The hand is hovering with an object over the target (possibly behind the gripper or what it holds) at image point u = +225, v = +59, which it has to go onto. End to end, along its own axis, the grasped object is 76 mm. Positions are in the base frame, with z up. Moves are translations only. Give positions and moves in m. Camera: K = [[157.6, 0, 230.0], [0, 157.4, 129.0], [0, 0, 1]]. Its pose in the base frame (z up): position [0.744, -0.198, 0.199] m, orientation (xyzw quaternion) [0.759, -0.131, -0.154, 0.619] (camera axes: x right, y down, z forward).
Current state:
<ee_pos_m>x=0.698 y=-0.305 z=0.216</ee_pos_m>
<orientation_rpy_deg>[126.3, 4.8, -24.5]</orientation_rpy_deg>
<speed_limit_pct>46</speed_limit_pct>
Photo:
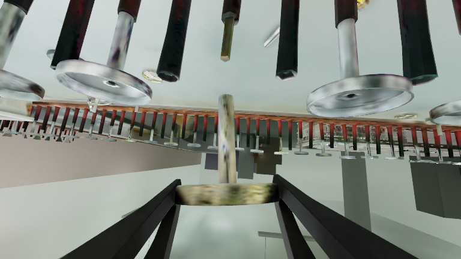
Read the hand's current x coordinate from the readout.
0.698 m

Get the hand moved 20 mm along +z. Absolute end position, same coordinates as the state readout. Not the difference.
x=0.698 y=-0.305 z=0.236

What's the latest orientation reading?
[126.3, 4.8, -24.5]
